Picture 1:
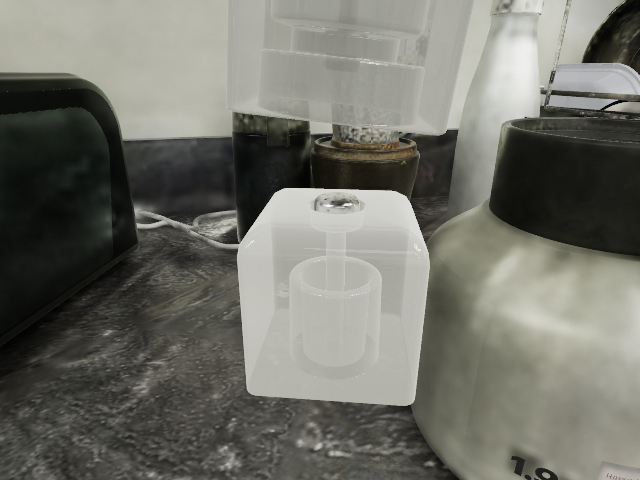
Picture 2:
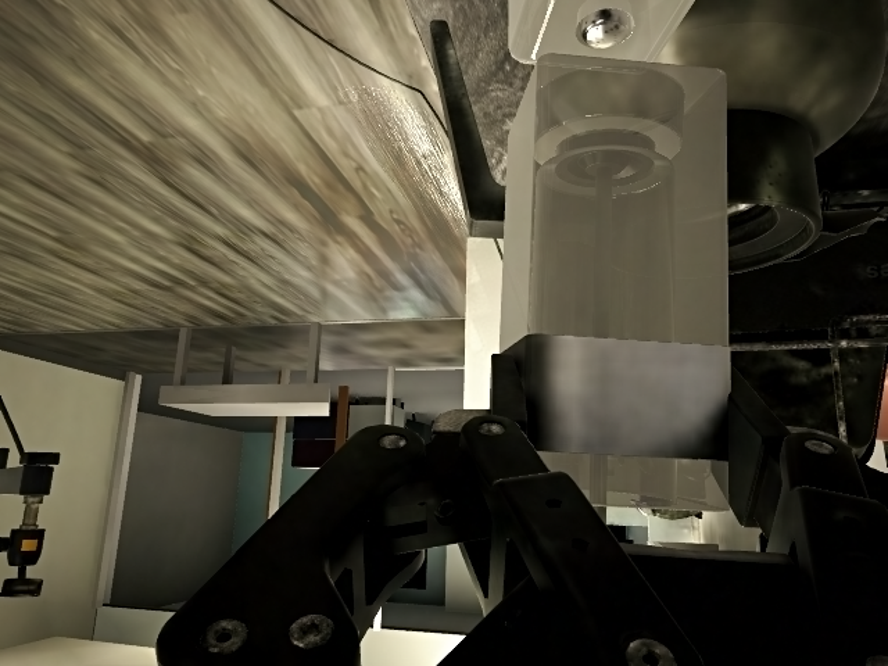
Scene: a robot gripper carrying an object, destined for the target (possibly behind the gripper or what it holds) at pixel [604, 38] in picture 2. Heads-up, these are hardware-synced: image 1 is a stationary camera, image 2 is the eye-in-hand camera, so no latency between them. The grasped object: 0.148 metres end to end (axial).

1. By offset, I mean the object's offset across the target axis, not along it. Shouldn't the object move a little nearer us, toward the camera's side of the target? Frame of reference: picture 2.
No
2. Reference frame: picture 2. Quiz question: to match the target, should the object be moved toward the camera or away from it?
Away from it
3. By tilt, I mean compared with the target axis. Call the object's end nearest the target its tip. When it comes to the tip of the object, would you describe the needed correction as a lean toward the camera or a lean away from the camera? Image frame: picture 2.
Away
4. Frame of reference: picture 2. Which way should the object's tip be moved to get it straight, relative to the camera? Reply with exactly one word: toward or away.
away
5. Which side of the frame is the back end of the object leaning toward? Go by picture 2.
Left
